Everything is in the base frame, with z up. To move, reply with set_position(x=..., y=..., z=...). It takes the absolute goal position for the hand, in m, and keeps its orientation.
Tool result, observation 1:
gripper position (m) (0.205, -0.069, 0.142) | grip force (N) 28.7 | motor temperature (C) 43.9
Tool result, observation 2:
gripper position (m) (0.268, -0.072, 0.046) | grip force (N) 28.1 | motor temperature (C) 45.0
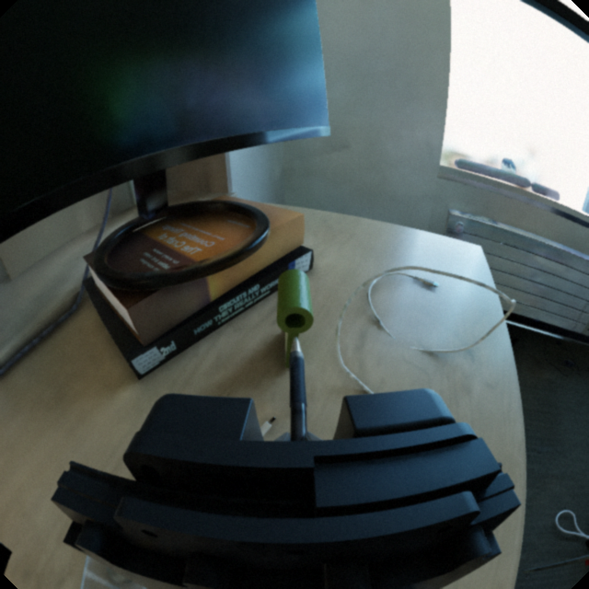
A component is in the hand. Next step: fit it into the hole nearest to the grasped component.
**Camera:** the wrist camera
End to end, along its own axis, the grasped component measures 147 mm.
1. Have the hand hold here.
set_position(x=0.268, y=-0.072, z=0.046)
